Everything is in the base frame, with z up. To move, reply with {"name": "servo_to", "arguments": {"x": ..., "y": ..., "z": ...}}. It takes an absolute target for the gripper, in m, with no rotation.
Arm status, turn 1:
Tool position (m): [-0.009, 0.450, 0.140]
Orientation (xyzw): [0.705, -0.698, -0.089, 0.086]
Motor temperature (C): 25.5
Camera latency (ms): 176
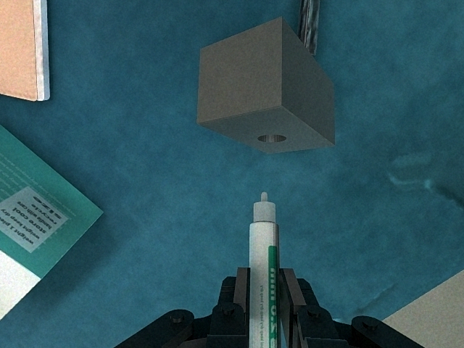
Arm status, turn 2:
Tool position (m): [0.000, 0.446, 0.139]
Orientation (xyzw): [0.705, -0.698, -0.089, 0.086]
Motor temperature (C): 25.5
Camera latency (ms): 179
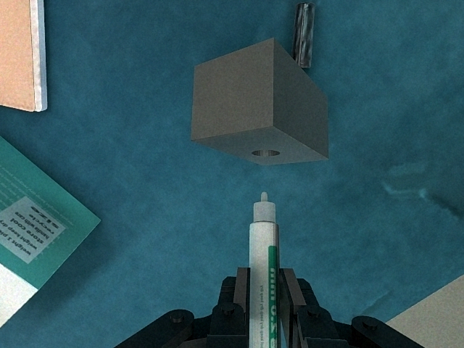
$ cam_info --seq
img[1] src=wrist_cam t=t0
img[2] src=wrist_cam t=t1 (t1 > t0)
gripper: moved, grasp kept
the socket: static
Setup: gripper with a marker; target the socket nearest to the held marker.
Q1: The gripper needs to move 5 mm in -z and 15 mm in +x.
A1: {"name": "servo_to", "arguments": {"x": 0.015, "y": 0.446, "z": 0.134}}
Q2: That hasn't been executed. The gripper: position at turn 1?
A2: [-0.009, 0.450, 0.140]
